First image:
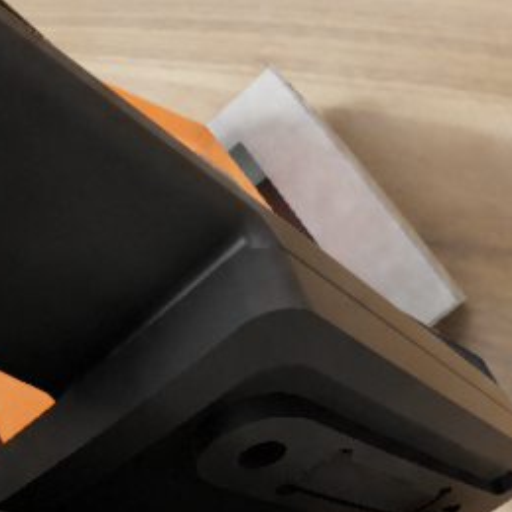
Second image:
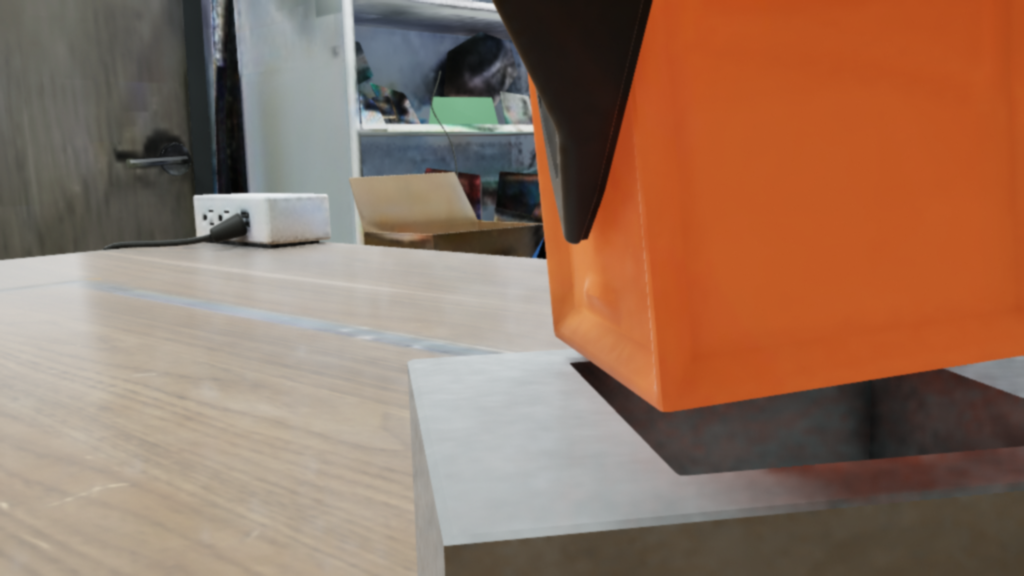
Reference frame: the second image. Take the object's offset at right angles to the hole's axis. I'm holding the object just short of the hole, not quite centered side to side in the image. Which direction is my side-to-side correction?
Rightward.
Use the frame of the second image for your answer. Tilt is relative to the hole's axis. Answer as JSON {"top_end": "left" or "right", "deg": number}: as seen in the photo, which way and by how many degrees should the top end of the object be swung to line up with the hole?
{"top_end": "right", "deg": 4}
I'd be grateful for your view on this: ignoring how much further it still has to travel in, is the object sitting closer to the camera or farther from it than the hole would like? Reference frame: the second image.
farther
